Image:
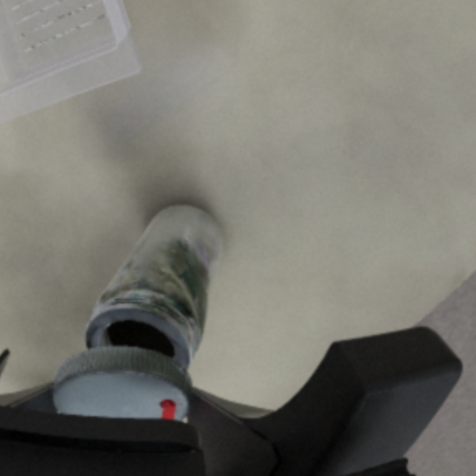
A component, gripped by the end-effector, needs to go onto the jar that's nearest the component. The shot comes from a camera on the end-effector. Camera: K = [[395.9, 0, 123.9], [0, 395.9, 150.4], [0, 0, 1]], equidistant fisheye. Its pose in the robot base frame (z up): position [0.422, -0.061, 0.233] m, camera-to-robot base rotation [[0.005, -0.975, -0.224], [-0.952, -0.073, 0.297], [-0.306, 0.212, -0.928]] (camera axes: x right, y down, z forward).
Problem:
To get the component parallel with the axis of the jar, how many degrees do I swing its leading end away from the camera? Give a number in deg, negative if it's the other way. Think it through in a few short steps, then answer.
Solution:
Leading end at (123, 385)
10 mm back along its center line: (121, 406)
If it were straight, that would be at (114, 403)
The difference has a component of 1.5 px away from the camera
At about 1.58 px/mm, that's 1.5 / 1.58 = 0.9 mm
Its back end leans asin(0.9 / 10) = 5° that way, so its leading end points towards the camera
Answer: 5
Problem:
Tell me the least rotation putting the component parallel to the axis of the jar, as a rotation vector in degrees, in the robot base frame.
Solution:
[-15, 10, 0]
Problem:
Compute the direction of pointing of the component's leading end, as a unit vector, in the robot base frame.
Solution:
[0.17, 0.25, -0.95]
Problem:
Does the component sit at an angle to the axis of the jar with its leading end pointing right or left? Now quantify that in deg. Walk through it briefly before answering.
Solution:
Leading end at (123, 385)
10 mm back along its center line: (121, 406)
If it were straight, that would be at (114, 403)
The difference has a component of 7.9 px right
At about 2.71 px/mm, that's 7.9 / 2.71 = 2.9 mm
Its back end leans asin(2.9 / 10) = 17° that way, so its leading end points left
Answer: 17° left
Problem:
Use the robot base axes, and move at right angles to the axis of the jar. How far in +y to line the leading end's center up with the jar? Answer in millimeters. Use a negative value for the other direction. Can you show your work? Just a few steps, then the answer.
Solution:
Move right ≈ -1.0 mm, along [-0.28, -0.96, 0.00]
Move away from the camera ≈ -5.7 mm, along [-0.96, 0.28, 0.00]
y: -1.0 × -0.96 + -5.7 × 0.28 = -0.6 mm
Answer: -0.6
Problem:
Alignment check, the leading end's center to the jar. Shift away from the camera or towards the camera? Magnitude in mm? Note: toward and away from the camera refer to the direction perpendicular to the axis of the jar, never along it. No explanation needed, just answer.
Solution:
5.7 mm towards
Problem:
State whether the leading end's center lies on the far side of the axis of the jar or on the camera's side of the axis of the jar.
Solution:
far side
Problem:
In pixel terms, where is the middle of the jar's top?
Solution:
(136, 351)
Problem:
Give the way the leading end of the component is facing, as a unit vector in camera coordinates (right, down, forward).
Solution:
[0.05, -0.39, 0.92]
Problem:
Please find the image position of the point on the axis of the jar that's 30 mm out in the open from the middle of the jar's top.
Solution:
(111, 403)
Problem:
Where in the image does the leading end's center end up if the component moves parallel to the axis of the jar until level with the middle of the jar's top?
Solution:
(134, 361)
